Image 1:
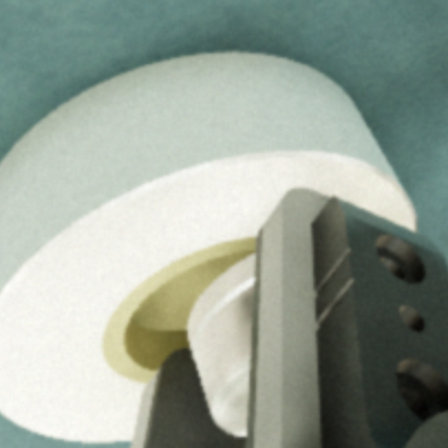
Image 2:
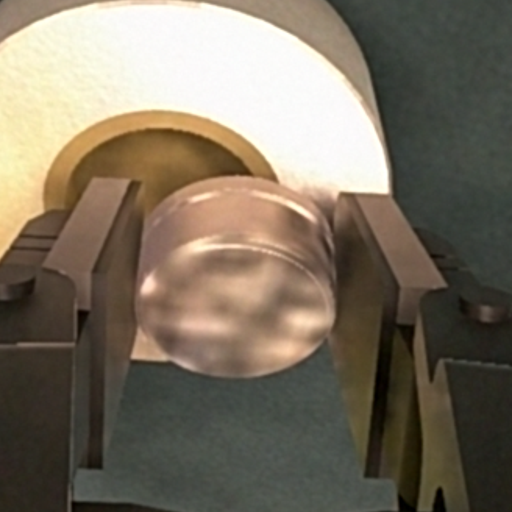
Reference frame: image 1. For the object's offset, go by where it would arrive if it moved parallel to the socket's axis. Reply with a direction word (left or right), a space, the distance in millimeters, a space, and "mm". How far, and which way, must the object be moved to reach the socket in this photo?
left 9 mm

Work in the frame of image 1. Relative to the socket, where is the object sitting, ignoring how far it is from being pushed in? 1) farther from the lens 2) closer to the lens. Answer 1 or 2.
2

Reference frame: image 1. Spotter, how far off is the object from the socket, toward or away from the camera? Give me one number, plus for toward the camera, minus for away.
+6 mm

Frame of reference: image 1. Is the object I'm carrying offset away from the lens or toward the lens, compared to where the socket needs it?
It's offset toward the lens.
